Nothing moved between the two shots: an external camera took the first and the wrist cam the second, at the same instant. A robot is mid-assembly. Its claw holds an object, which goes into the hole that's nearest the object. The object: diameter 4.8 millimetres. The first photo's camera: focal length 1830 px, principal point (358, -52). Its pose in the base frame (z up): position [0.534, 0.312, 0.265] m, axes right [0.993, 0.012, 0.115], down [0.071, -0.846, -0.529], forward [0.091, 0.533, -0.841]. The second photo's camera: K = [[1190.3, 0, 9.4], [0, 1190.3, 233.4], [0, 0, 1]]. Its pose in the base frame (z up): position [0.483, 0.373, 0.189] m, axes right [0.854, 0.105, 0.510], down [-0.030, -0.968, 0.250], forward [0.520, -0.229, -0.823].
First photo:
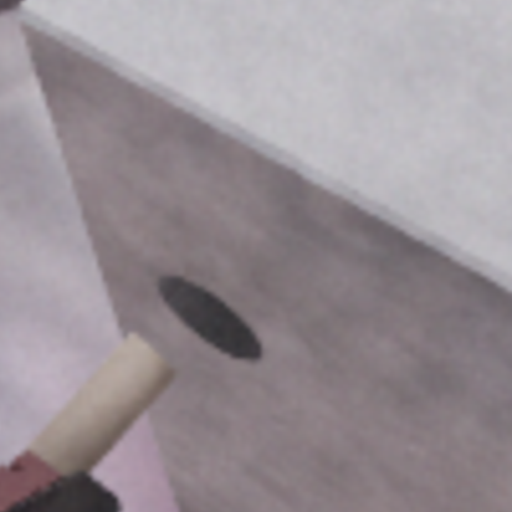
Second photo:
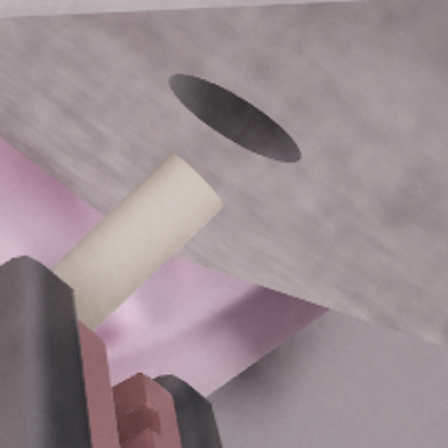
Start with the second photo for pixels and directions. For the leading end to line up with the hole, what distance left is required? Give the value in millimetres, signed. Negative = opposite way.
0.2
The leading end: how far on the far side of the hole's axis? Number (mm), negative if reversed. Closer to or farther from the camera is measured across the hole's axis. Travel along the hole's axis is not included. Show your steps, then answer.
The second photo: leading end at (197, 179), hole at (233, 119)
The first photo: leading end at (154, 353), hole at (208, 318)
Let g be the gap along the axis, d the offset away from the second photo's camera, and s the offset to the right in the second photo
s ≈ 0.2 mm
In the second photo it looks 4.5 mm out along the axis: 0.96 g + 0.27 d = 4.5
In the first photo it looks -1.6 mm across the axis (right is positive): 0.77 d + 0.63 s = -1.6
Solving: g = 5.3 mm, d = -2.2 mm
=> -2.2
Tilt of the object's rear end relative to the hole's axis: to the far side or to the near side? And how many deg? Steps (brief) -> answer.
If it were straight, the object would be seen about 78° from end-on
It's seen about 83° from end-on
Its rear end leans 83 - 78 = 5° to the far side, so its leading end points to the near side
=> 5 degrees to the far side
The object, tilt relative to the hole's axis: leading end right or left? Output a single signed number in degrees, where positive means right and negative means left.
13
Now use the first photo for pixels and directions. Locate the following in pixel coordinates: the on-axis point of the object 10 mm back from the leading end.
(61, 456)
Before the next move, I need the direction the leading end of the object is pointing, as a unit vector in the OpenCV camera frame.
[0.65, -0.70, 0.28]
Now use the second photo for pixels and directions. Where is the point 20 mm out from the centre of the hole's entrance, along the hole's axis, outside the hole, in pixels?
(68, 372)
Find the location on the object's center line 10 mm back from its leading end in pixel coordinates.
(84, 287)
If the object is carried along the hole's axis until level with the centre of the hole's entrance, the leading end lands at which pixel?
(240, 112)
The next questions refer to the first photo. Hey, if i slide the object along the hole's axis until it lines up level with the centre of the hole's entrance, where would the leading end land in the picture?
(196, 299)
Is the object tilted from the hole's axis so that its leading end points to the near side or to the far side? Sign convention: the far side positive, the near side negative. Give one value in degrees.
-13
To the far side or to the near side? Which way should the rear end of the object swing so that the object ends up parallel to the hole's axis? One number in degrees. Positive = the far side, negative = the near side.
-13
